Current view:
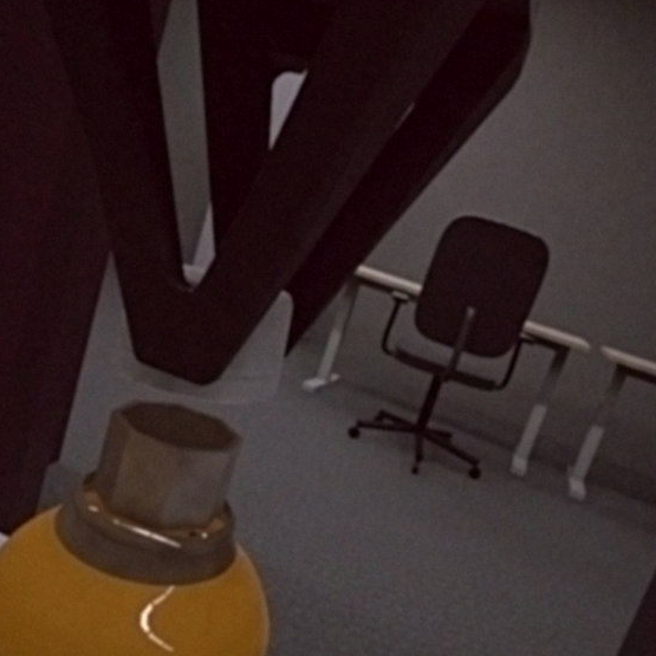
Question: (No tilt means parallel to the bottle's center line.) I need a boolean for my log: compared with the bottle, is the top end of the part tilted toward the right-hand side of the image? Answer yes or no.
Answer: no
